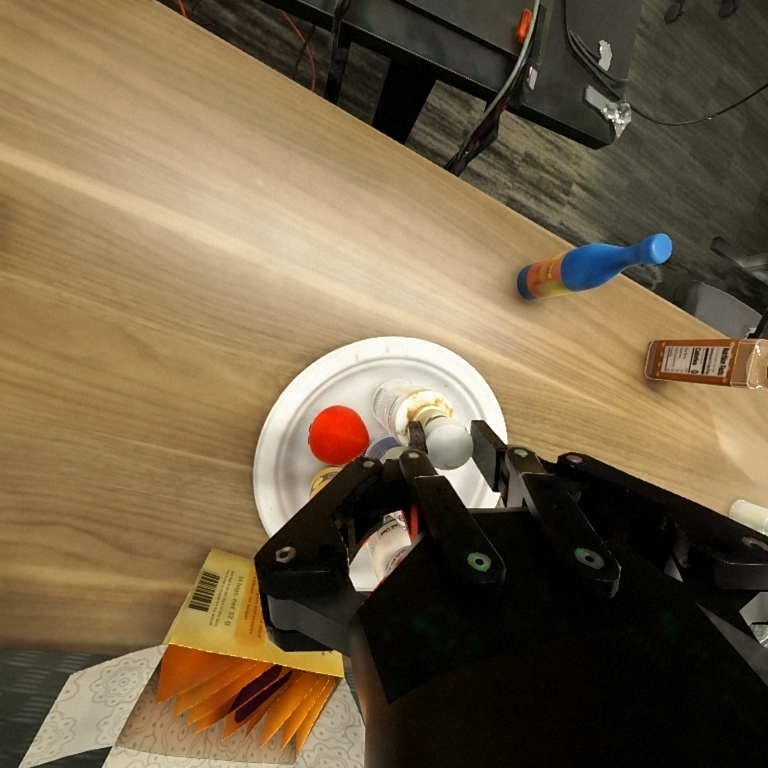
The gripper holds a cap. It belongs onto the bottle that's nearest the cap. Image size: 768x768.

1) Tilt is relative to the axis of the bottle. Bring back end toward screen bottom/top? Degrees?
Toward screen top, 8°

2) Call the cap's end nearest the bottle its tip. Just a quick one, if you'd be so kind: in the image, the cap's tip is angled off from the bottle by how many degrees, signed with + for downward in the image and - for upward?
-8°

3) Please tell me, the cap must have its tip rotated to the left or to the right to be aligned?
To the left.

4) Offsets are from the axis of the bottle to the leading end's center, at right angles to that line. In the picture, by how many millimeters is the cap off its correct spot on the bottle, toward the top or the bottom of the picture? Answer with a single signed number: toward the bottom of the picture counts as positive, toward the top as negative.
+2.9 mm
